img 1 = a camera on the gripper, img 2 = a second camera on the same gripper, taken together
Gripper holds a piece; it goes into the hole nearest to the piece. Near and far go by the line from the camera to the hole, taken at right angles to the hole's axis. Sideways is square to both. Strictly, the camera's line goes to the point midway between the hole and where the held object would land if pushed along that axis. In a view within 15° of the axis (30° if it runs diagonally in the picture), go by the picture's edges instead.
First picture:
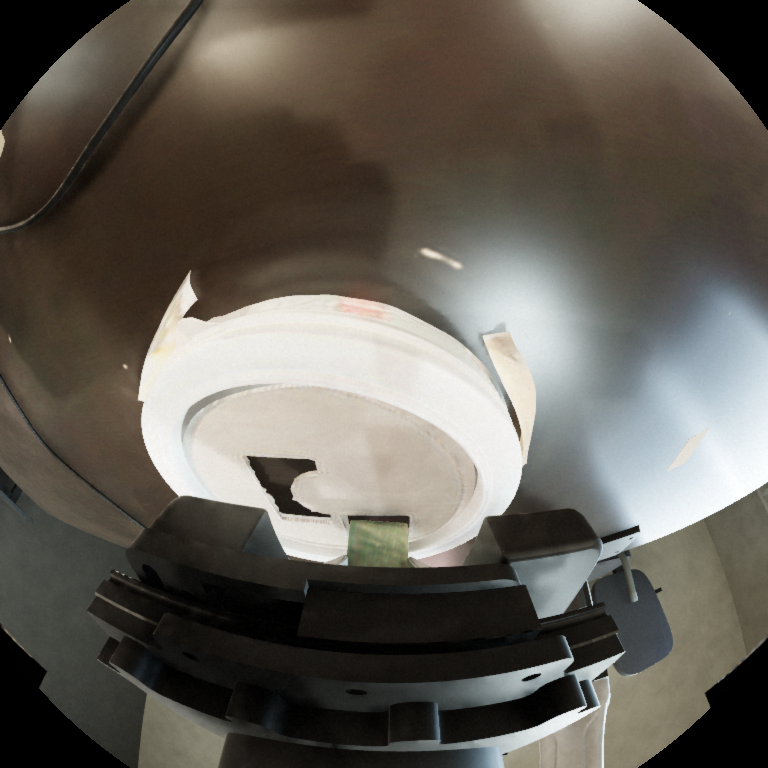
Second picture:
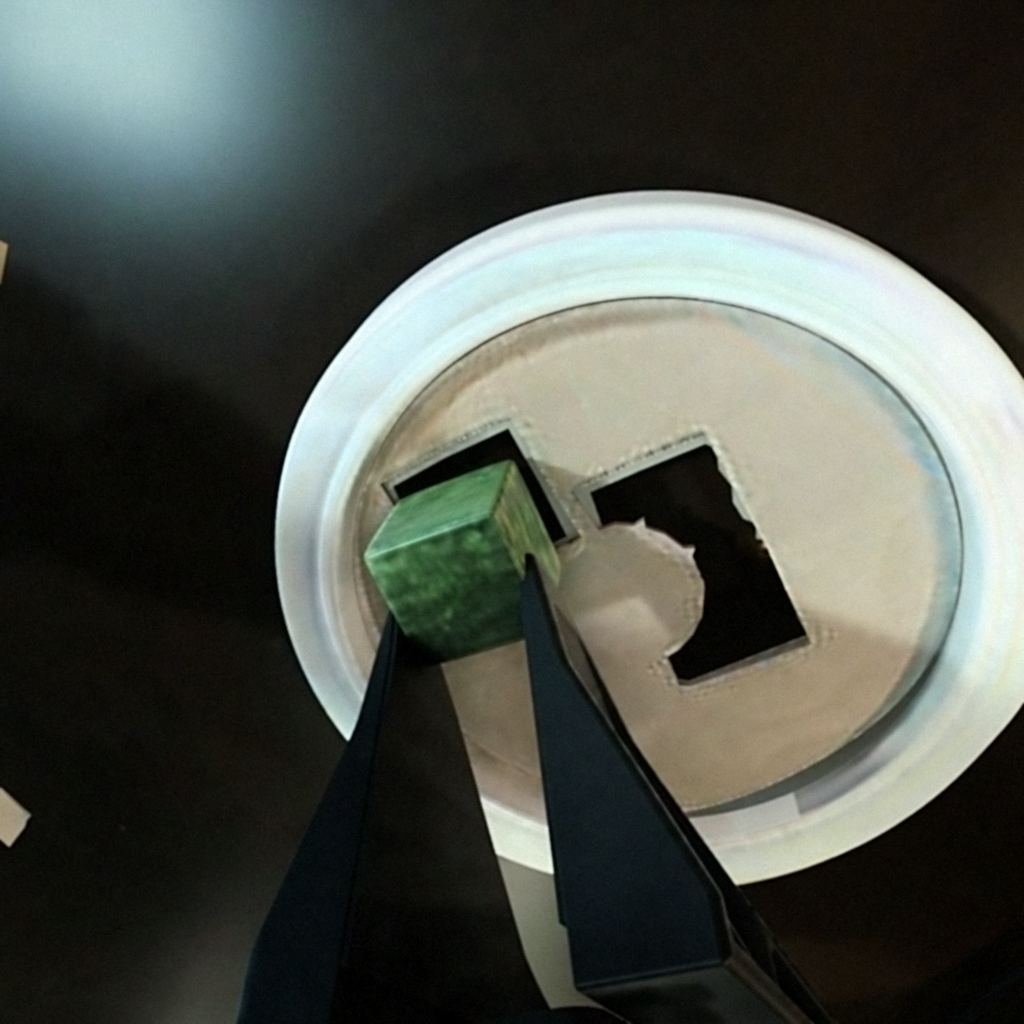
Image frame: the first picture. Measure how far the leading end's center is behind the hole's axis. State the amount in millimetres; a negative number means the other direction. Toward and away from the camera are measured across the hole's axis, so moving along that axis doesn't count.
-3.7

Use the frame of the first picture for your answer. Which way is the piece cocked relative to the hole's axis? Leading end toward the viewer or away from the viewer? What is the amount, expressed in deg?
0°

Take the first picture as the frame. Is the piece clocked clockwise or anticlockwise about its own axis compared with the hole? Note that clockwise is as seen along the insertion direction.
clockwise

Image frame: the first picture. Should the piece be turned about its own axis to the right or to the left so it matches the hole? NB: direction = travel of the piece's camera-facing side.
left

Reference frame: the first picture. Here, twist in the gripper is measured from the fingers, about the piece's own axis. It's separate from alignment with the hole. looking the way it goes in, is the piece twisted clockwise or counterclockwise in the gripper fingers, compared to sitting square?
clockwise

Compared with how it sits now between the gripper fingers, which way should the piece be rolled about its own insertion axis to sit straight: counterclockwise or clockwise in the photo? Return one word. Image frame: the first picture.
counterclockwise
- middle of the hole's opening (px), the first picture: [377, 529]
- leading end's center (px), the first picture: [377, 531]
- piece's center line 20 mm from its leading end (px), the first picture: [376, 565]
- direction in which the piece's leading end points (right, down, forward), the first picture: [0.03, -0.63, 0.78]
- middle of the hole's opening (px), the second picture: [478, 511]
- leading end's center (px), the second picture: [481, 531]
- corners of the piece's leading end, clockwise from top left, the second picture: [398, 497], [513, 455], [563, 564], [451, 599]
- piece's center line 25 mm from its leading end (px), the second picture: [460, 584]
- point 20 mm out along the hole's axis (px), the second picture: [461, 549]
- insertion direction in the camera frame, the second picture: [0.14, -0.41, 0.90]
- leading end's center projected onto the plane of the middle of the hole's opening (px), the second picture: [483, 524]
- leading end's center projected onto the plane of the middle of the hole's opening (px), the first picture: [378, 526]
